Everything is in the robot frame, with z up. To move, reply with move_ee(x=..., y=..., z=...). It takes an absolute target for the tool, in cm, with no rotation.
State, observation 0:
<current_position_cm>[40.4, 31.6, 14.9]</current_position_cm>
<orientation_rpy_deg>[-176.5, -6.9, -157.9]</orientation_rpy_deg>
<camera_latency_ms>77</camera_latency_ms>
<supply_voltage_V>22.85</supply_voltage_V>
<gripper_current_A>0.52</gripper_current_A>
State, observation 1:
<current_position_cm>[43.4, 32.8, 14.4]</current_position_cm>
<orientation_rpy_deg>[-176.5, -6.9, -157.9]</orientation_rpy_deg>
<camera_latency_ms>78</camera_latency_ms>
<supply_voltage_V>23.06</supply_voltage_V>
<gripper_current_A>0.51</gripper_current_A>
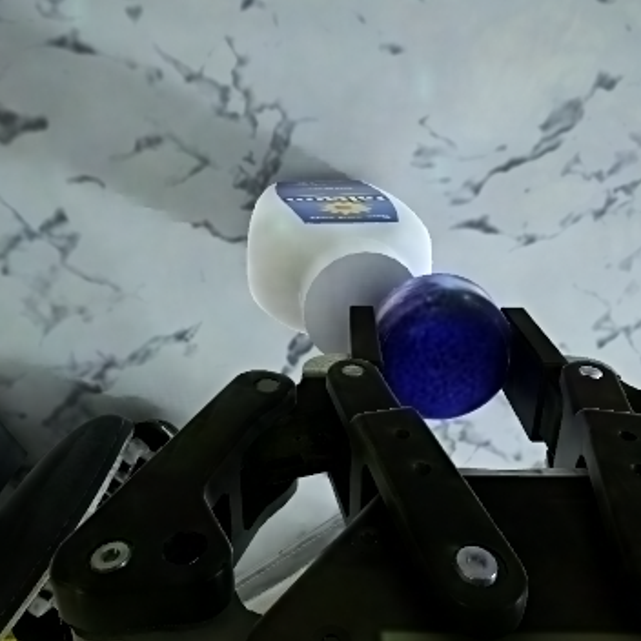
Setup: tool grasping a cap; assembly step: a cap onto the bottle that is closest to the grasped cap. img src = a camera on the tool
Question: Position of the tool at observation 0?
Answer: [40.4, 31.6, 14.9]
